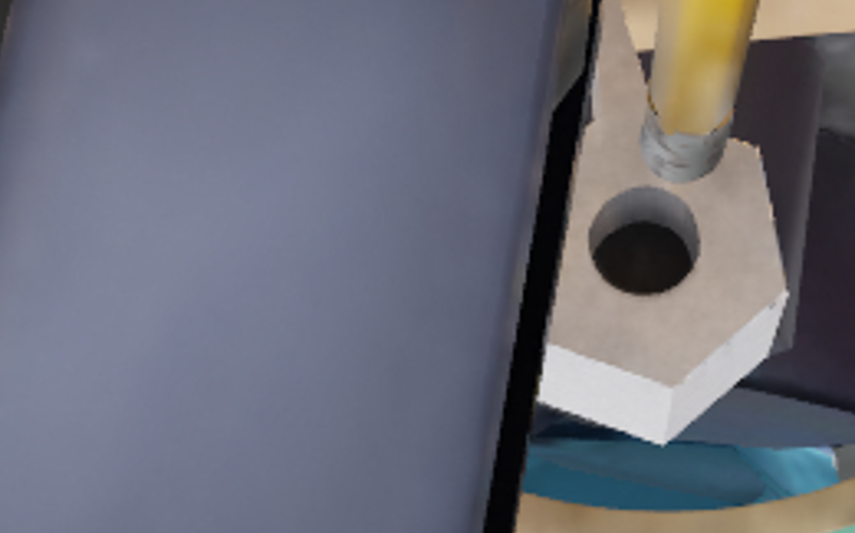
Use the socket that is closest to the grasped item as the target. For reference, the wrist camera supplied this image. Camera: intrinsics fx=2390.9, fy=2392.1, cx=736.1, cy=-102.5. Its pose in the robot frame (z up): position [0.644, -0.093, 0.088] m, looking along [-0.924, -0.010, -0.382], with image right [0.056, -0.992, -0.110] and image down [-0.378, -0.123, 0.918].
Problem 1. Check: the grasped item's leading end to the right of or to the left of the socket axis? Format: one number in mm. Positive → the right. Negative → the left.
2
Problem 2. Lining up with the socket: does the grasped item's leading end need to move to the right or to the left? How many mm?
2 mm left
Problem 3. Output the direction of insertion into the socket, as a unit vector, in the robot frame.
[-1.00, 0.00, 0.00]
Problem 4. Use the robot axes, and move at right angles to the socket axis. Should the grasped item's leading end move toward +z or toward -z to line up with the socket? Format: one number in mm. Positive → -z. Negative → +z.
2
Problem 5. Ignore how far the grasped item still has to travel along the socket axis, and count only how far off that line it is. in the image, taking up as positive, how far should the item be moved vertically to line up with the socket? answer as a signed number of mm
+2 mm
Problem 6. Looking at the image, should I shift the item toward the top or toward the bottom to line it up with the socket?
Shift it toward the top of the image.
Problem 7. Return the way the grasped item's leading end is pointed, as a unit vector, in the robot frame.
[-1.00, 0.02, 0.00]
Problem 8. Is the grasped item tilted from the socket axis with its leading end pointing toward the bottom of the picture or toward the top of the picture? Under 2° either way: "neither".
neither
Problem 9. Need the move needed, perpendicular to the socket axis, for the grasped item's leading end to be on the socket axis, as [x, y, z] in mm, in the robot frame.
[0.0, 2.7, -1.9]
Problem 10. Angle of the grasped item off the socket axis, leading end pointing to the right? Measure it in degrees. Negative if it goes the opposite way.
-1.0
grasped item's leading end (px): x=682, y=142
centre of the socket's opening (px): x=645, y=240
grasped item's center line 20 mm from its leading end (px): x=694, y=74
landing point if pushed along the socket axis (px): x=667, y=260
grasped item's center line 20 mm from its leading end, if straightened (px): x=690, y=74
